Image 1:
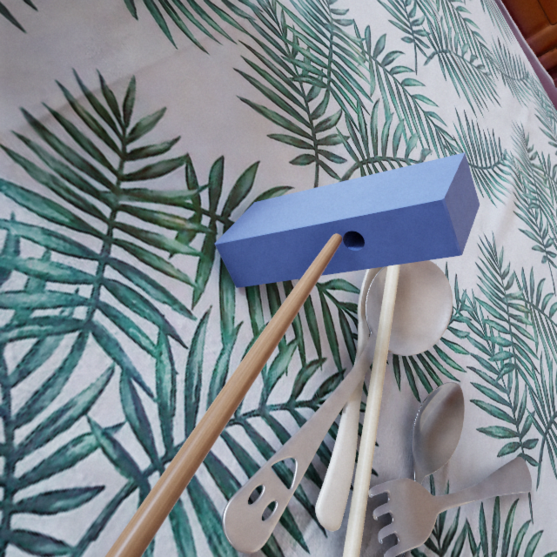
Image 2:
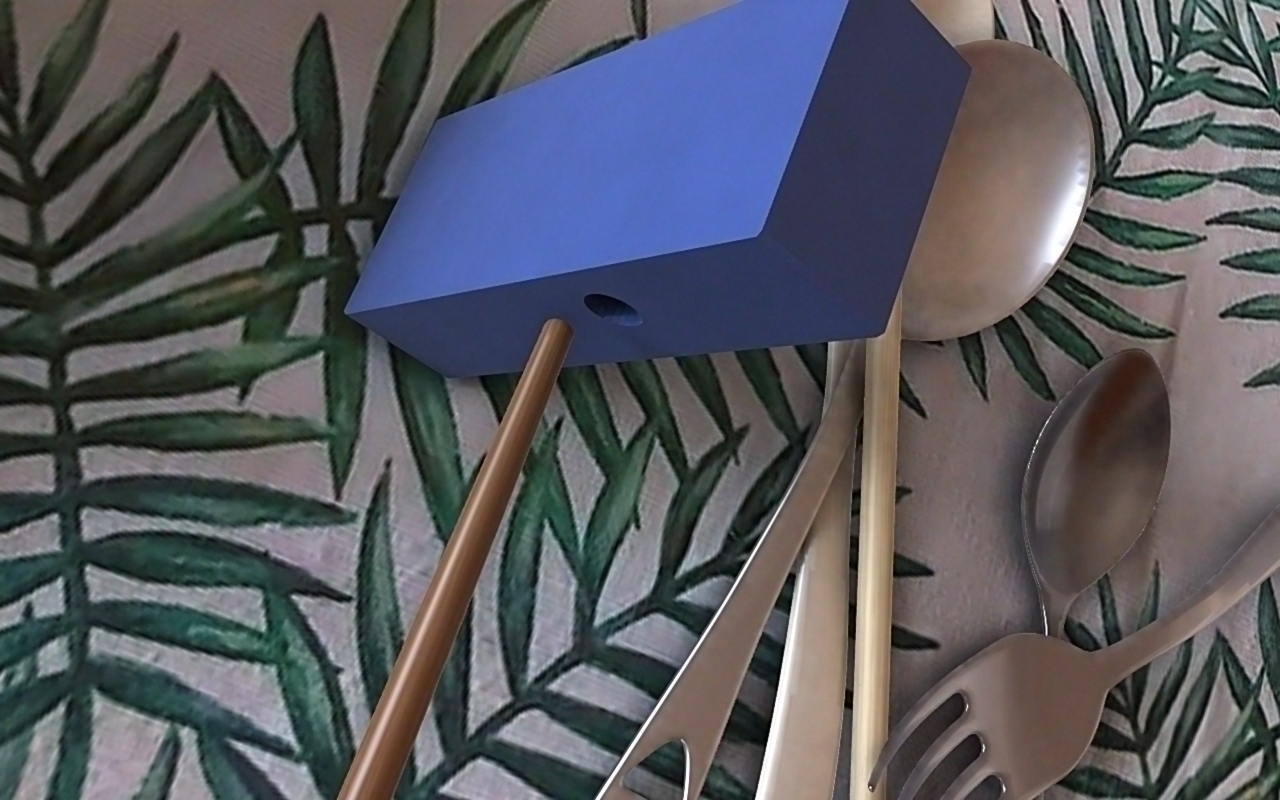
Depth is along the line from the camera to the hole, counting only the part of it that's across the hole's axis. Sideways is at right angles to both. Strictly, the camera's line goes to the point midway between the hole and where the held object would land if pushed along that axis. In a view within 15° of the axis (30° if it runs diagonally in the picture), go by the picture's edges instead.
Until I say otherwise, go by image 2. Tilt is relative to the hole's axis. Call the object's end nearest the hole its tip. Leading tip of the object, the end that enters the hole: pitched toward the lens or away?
Toward the lens

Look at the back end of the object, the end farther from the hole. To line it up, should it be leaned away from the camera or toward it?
Toward it

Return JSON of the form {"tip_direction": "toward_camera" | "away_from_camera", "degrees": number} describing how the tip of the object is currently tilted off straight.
{"tip_direction": "toward_camera", "degrees": 2}

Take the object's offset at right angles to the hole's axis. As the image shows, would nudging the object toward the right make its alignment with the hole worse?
No
